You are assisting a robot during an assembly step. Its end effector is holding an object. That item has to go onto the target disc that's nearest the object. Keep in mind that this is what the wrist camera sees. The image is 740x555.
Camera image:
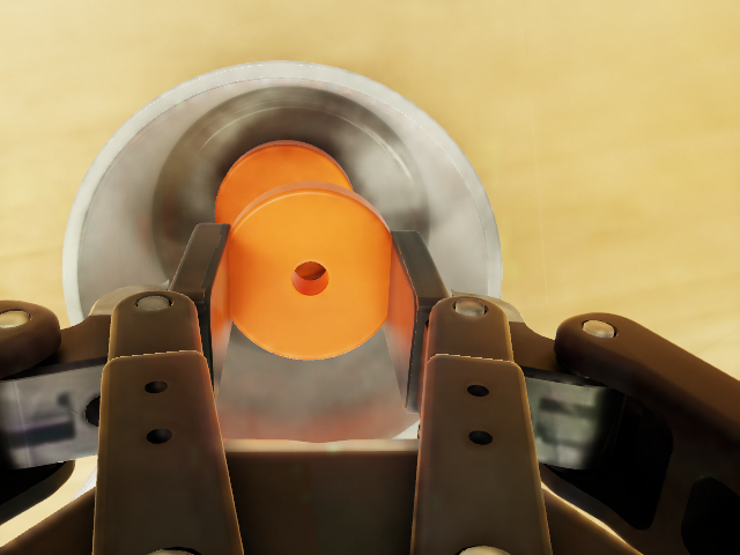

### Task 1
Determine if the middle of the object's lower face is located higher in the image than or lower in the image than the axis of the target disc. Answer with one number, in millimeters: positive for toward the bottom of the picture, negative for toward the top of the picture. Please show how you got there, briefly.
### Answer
Leading end at (310, 264), target disc at (286, 217)
Gap along the axis ≈ 33.0 mm
Pushed straight on, it lands at (310, 227)
Its miss has a component of 10.6 px toward the bottom of the picture
Scale that way ≈ 3.8 px/mm
Offset = 10.6 / 3.8 = 2.8 mm
Answer: 2.8
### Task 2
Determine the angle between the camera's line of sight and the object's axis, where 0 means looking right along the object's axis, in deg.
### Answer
17 deg
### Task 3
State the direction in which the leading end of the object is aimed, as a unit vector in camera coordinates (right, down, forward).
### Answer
[-0.08, -0.31, 0.95]
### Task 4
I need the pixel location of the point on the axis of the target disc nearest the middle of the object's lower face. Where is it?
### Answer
(281, 252)
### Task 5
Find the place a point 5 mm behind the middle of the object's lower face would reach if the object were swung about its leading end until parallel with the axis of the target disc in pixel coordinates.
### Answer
(310, 270)
